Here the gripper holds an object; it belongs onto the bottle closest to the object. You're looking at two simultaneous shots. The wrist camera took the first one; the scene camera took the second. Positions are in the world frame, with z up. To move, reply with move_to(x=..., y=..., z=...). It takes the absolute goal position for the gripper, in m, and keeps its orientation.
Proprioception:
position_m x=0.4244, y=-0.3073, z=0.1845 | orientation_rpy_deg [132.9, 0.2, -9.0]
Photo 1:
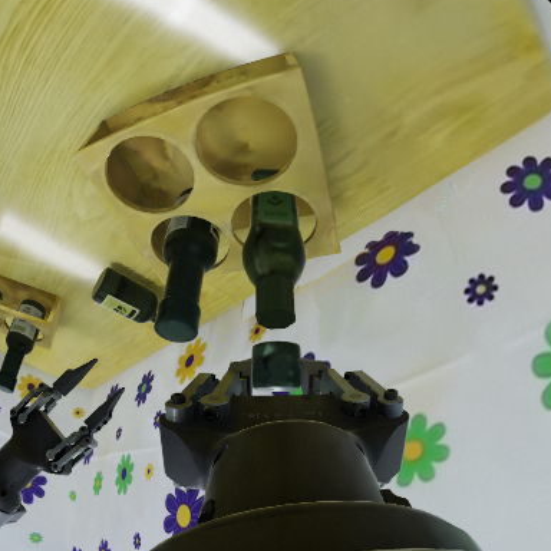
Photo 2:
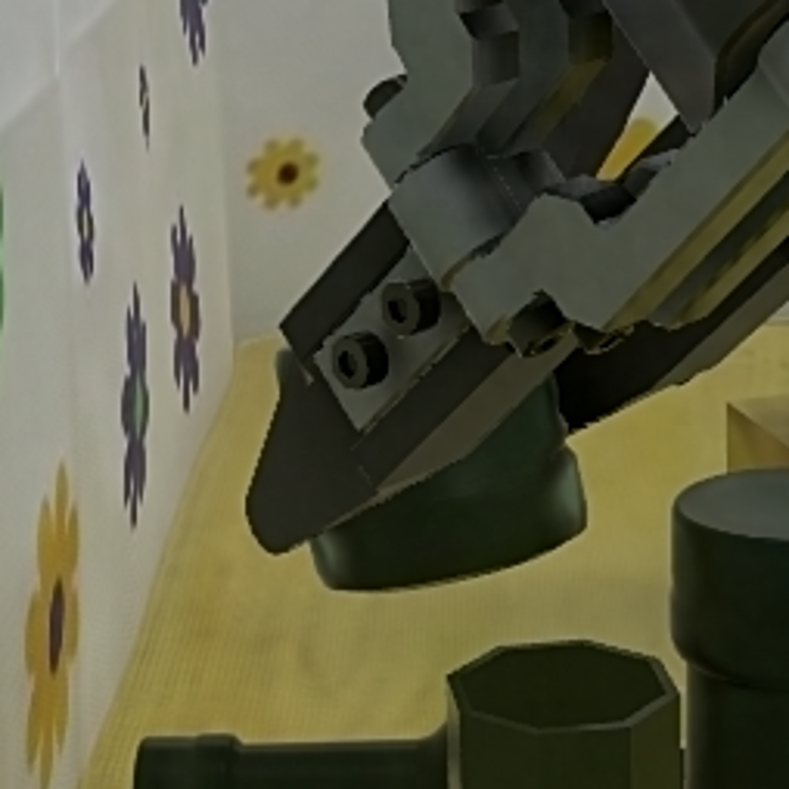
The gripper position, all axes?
x=0.4244, y=-0.3073, z=0.1845

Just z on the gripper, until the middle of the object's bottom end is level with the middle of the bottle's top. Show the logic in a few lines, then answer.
Now at x=0.4244, y=-0.3073, z=0.1845
Move by x=0.0000, y=0.0000, z=-0.0108
x: 0.4244 + 0.0000 = 0.4244
y: -0.3073 + 0.0000 = -0.3073
z: 0.1845 - 0.0108 = 0.1737
So: move_to(x=0.4244, y=-0.3073, z=0.1737)
